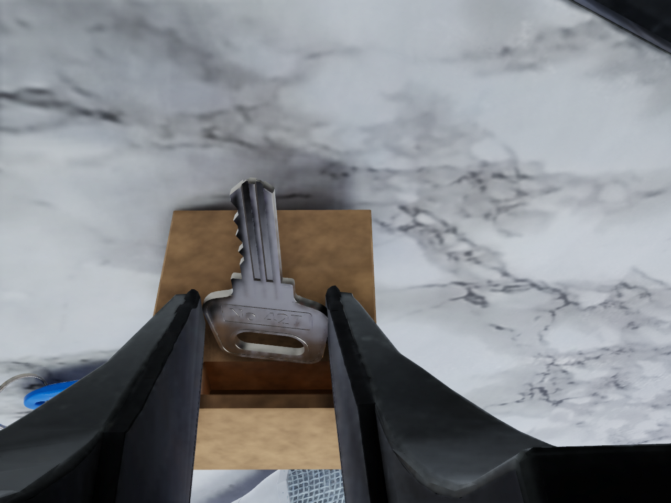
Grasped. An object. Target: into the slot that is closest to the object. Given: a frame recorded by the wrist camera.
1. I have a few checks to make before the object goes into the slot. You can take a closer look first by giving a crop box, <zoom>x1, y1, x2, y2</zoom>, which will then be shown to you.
<zoom>90, 130, 460, 500</zoom>
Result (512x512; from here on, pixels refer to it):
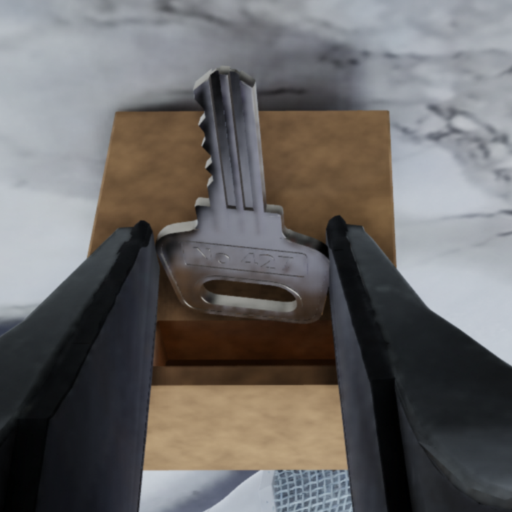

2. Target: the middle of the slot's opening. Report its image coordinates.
(253, 342)

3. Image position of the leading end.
(252, 313)

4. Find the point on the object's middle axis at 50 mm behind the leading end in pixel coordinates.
(222, 78)

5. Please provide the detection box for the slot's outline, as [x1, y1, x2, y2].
[148, 320, 354, 366]

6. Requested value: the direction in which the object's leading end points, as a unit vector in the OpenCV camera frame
[0.00, 0.67, 0.75]

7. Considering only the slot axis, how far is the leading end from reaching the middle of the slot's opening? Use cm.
0.19 cm

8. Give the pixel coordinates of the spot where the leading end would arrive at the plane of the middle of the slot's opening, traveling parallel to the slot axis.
(252, 320)

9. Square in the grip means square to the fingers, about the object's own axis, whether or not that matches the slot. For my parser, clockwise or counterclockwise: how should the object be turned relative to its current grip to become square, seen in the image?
counterclockwise

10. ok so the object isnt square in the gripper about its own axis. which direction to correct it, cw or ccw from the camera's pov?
ccw

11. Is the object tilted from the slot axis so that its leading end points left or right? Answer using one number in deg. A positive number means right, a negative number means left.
0

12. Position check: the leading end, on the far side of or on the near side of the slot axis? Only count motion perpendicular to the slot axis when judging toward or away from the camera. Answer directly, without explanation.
Far side

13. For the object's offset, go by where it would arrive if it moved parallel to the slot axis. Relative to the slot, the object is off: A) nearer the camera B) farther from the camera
B

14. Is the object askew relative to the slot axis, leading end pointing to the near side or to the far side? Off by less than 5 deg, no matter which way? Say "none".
none

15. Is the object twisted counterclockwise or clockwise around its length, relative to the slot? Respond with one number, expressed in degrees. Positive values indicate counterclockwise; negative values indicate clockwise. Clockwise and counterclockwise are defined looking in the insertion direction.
-8
